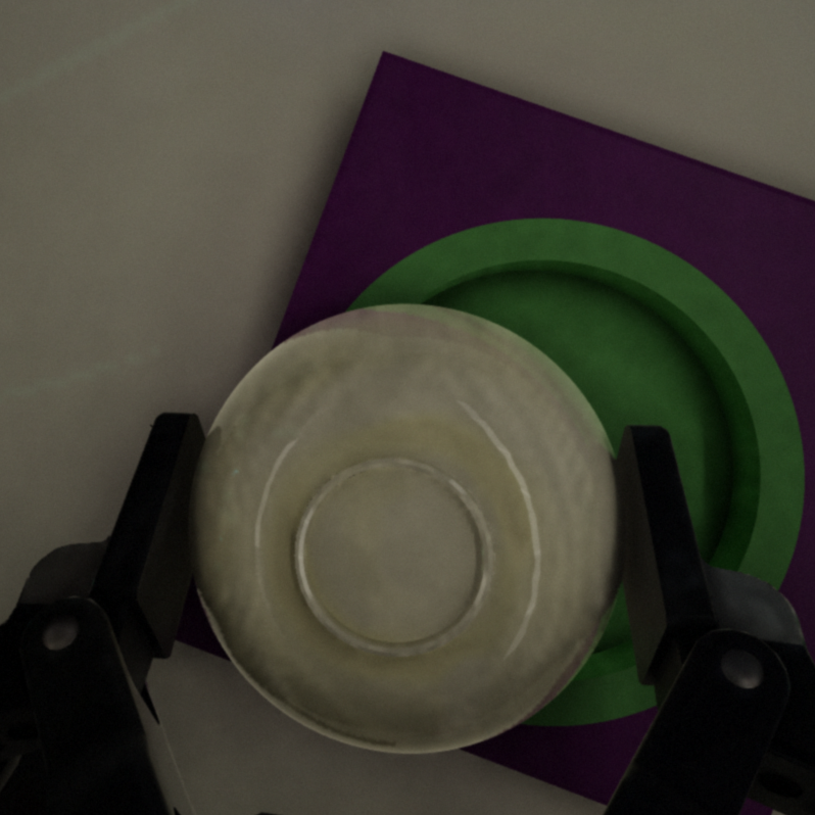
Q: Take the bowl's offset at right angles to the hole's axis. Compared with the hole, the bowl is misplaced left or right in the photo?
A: Left
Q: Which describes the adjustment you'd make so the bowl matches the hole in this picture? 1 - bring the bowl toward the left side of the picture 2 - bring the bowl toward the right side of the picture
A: 2
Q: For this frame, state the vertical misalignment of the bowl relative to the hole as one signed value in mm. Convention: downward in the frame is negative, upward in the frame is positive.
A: -8 mm
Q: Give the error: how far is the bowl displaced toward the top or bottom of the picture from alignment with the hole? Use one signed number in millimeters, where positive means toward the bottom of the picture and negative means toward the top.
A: +8 mm
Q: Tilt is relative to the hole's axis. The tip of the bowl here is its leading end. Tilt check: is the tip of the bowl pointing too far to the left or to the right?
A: right
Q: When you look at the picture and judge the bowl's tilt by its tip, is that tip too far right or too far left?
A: The tip is too far right.
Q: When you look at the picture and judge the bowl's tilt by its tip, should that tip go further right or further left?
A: The tip should go further left.
